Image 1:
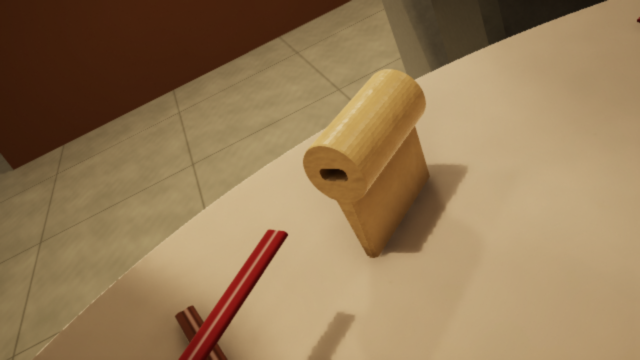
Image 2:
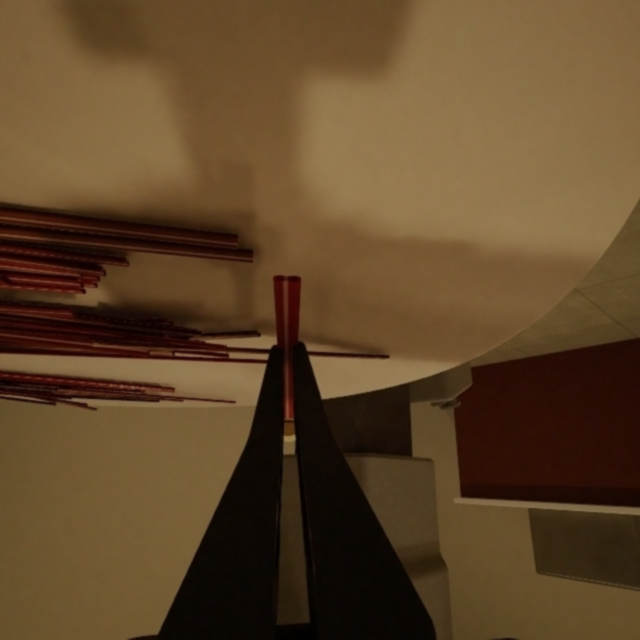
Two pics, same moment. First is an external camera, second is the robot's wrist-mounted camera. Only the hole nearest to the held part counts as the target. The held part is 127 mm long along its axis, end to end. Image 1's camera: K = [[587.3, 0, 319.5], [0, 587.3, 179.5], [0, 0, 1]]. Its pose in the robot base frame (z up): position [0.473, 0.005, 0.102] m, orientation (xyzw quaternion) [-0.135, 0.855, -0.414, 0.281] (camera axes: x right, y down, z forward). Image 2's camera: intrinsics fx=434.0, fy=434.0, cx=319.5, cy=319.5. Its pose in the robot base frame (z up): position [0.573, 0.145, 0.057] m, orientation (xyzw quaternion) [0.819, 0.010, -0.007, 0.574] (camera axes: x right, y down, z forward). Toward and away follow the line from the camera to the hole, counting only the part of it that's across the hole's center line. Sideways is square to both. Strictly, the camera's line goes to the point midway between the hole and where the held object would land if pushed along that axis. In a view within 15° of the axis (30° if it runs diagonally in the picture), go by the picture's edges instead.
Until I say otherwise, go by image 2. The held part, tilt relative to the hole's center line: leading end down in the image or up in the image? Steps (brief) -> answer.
Leading end at [288, 416]
50 mm back along its center line: [288, 385]
If it were straight, that would be at [287, 399]
The difference has a component of 14.0 px up in the image
At about 2.67 px/mm, that's 14.0 / 2.67 = 5.2 mm
Its back end leans asin(5.2 / 50) = 6° that way, so its leading end points down in the image
Answer: Down
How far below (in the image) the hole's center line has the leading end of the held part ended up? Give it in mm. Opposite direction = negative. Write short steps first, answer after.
Leading end at [288, 416], hole at [288, 418]
Gap along the axis ≈ 23.5 mm
Pushed straight in, it lands at [288, 422]
Its miss has a component of 3.7 px down in the image
Scale that way ≈ 1.92 px/mm
Offset = 3.7 / 1.92 = 1.9 mm
Answer: 1.9
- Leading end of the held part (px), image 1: [277, 232]
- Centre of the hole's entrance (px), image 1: [333, 175]
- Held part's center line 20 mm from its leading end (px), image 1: [228, 304]
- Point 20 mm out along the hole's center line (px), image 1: [290, 228]
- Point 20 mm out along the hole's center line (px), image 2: [287, 413]
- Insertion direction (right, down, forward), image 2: [-0.06, 0.34, 0.94]
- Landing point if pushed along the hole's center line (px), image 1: [329, 169]
